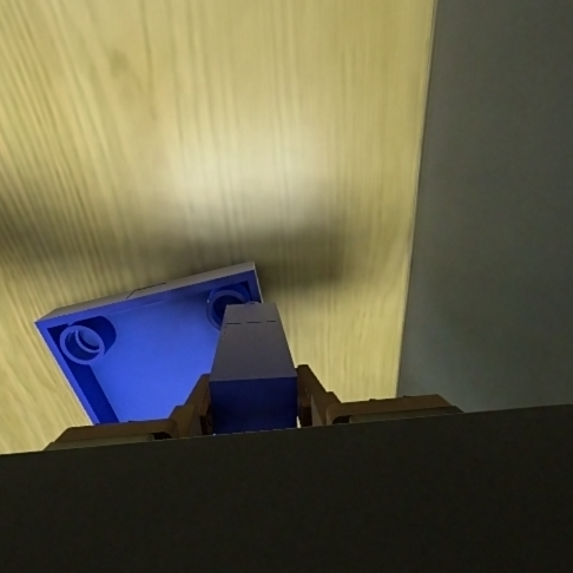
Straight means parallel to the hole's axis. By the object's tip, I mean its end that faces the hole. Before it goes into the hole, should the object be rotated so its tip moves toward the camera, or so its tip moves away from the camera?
It should be rotated so its tip moves toward the camera.

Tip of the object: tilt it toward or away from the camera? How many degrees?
Toward, 3°

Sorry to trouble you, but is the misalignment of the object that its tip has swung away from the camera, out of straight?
Yes

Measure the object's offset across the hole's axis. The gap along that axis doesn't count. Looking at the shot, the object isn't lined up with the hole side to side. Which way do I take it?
Left

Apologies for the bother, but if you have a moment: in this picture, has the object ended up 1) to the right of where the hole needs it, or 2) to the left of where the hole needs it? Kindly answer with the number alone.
1

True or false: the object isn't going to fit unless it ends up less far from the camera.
False
